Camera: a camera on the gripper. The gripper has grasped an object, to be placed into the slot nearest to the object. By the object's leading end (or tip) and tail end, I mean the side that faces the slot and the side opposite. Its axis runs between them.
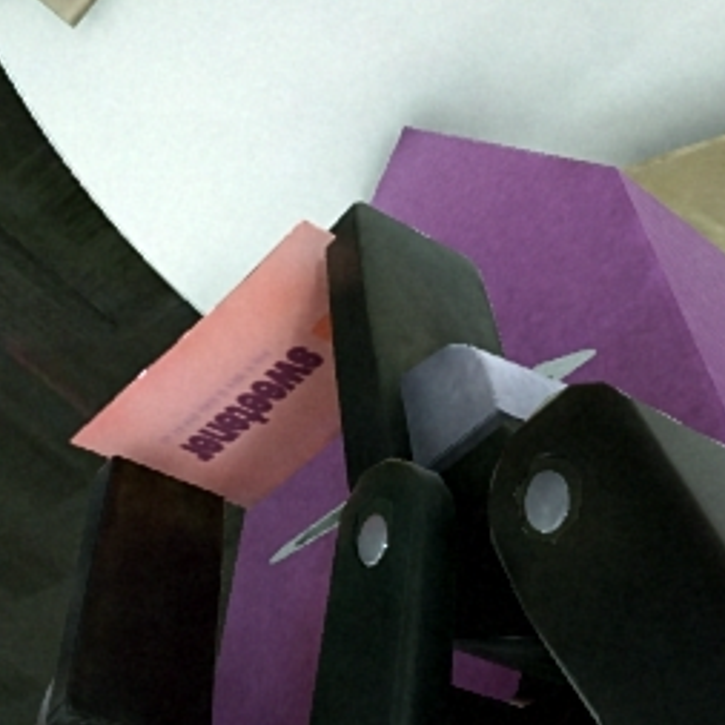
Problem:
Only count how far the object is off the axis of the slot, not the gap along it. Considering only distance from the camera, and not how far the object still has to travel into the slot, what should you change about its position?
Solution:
Move it farther from the camera
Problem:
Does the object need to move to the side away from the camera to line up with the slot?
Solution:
Yes
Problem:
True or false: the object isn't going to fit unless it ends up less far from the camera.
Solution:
False
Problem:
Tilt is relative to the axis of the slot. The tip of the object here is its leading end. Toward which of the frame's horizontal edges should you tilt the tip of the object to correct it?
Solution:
Toward the bottom edge
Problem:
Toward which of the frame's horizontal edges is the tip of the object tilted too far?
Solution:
Toward the top edge
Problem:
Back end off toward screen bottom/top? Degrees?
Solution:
Toward screen bottom, 8°
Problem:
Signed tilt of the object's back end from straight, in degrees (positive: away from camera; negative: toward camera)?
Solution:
-5°
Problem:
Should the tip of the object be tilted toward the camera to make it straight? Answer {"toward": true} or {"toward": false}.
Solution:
{"toward": true}
